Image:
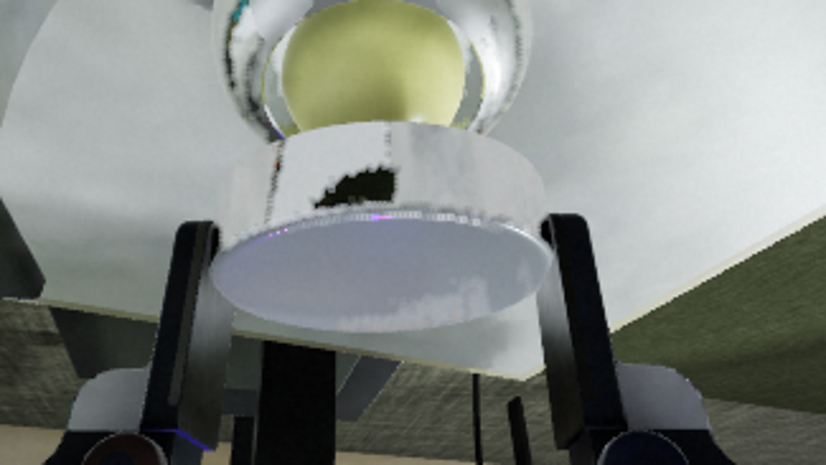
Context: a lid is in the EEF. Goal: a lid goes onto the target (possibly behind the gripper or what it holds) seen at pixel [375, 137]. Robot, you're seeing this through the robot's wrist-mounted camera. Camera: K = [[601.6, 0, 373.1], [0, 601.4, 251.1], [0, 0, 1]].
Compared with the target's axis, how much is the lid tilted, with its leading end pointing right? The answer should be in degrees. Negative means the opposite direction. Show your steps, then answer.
Leading end at (379, 216)
10 mm back along its center line: (381, 263)
If it were straight, that would be at (381, 259)
The difference has a component of 0.0 px right
At about 5.26 px/mm, that's 0.0 / 5.26 = 0.0 mm
Its back end leans asin(0.0 / 10) = 0° that way
Final answer: 0

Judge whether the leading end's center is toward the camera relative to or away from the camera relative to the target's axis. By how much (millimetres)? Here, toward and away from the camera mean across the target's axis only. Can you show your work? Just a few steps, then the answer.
Leading end at (379, 216), target at (375, 137)
Gap along the axis ≈ 21.1 mm
Pushed straight on, it lands at (376, 137)
Its miss has a component of 0.0 px away from the camera
Scale that way ≈ 3.22 px/mm
Offset = 0.0 / 3.22 = 0.0 mm
Final answer: 0.0 mm

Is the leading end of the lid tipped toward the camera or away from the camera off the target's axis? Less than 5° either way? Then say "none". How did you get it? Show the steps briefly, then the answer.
If it were straight, the lid would be seen about 54° from end-on
It's seen about 63° from end-on
Its back end leans 63 - 54 = 9° away from the camera, so its leading end points toward the camera
Final answer: toward
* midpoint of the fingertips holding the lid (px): (382, 219)
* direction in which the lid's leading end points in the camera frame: [-0.03, -0.92, 0.40]
